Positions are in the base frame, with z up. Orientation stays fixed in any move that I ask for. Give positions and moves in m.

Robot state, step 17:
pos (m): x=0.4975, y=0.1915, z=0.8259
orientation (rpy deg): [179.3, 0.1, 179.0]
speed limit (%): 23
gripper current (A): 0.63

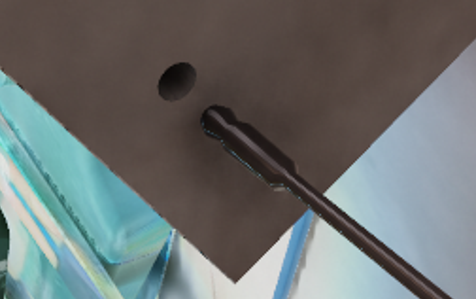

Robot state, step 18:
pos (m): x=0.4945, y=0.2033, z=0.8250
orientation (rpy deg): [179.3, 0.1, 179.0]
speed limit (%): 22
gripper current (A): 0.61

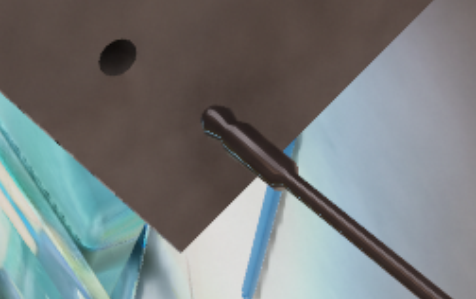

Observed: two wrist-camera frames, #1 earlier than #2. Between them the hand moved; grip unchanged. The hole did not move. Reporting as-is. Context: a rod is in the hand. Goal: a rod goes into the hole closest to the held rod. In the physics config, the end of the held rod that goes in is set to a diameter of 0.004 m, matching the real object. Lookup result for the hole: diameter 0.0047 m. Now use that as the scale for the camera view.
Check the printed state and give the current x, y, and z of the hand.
x=0.4945, y=0.2033, z=0.8250
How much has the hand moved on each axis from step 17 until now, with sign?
x=-0.0030, y=0.0118, z=-0.0009
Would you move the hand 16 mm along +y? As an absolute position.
x=0.4945, y=0.2193, z=0.8250
